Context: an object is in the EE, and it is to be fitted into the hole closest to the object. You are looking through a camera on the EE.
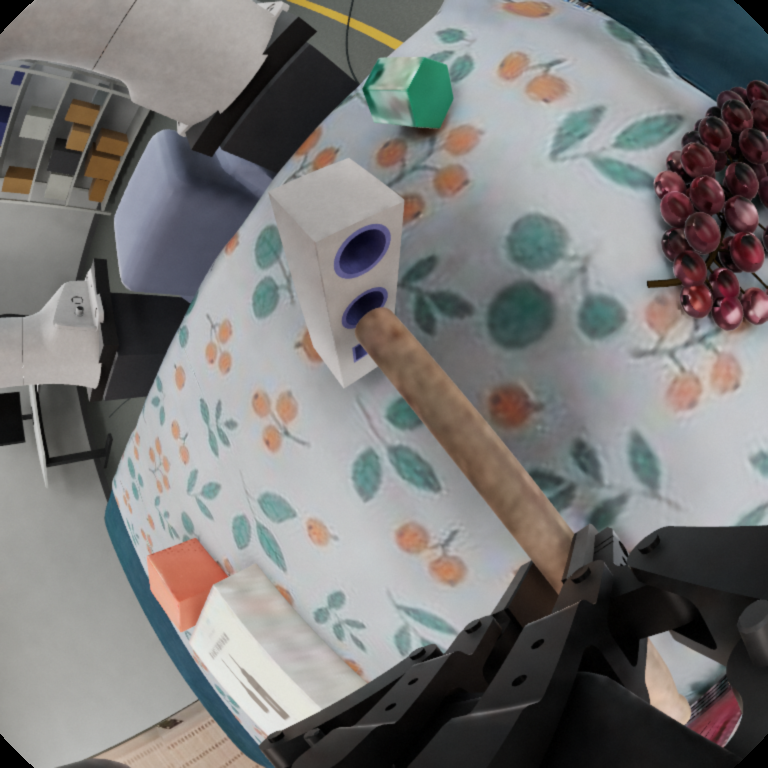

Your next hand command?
Move the object 1.6 mm to the right and 1.7 mm further from the camera. Then push it straight in.
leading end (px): [367, 318]
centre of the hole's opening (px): [365, 308]
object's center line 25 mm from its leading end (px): [408, 365]
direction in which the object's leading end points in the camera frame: [-0.59, -0.75, 0.29]
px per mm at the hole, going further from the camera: 1.2
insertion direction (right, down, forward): [-0.59, -0.75, 0.29]
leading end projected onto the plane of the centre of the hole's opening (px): [360, 309]
